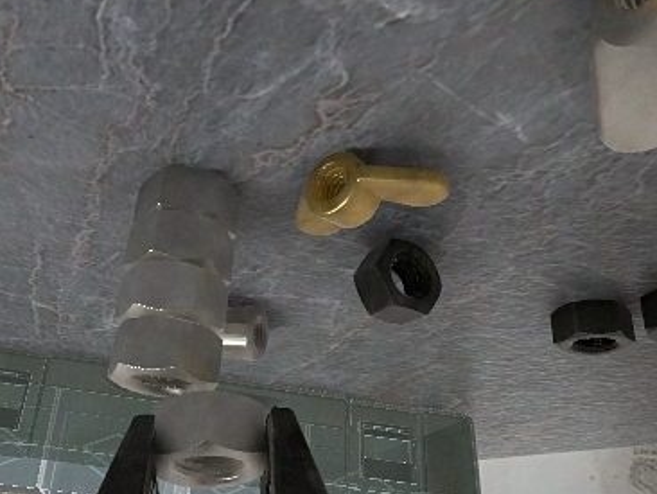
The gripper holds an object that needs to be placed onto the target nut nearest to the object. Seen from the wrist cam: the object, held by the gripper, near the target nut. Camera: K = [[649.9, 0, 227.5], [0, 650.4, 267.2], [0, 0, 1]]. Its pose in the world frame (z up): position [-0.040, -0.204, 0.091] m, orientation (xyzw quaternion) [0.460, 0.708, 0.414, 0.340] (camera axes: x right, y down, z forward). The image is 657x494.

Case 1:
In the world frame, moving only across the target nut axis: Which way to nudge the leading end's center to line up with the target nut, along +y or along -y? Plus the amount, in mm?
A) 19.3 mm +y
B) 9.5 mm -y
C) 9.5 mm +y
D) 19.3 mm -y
B
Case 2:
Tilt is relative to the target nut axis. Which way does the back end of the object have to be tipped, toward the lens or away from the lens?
Away from the lens
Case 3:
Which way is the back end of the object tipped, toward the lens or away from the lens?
Toward the lens
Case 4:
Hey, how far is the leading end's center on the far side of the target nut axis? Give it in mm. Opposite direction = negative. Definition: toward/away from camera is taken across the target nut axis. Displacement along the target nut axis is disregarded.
-5.6
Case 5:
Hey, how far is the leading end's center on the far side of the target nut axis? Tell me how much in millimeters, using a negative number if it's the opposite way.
-5.6
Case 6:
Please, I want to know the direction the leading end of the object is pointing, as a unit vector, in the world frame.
[0.22, -0.04, -0.97]
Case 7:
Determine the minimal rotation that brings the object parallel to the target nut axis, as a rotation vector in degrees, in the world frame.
[2, 13, 0]
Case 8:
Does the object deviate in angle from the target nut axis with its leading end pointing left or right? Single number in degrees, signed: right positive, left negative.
-6
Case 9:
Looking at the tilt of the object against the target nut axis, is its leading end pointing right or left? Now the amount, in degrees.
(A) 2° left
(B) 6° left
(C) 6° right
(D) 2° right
B
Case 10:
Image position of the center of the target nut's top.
(161, 386)
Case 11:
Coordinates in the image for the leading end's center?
(208, 412)
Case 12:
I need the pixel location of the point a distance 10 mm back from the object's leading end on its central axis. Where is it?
(208, 457)
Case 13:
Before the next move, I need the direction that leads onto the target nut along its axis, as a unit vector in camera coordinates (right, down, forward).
[0.10, -0.90, 0.43]
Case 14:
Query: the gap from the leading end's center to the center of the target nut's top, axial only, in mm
6.1
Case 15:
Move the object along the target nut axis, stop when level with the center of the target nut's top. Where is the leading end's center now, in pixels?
(212, 385)
